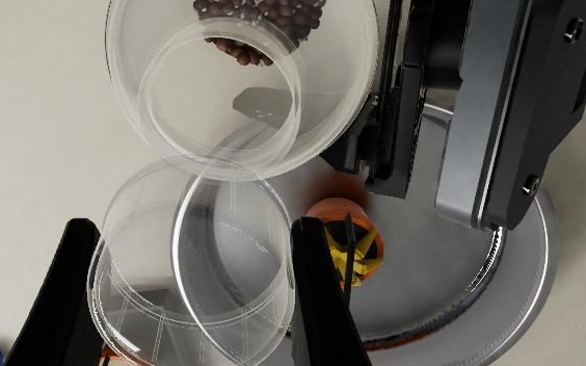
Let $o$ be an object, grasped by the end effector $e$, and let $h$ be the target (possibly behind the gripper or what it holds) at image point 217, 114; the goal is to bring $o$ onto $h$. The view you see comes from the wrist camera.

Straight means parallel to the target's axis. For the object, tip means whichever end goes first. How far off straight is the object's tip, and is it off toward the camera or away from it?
6.1°, away from the camera

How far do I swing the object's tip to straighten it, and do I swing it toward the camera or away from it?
6.1°, toward the camera

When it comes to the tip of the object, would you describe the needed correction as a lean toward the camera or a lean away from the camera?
Toward

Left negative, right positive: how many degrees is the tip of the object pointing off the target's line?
-3.8°

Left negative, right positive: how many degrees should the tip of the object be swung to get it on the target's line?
3.8°

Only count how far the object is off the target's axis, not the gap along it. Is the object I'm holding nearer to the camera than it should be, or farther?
It's farther than it should be.

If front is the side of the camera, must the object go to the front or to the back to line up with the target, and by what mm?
To the front, 27.6 mm.
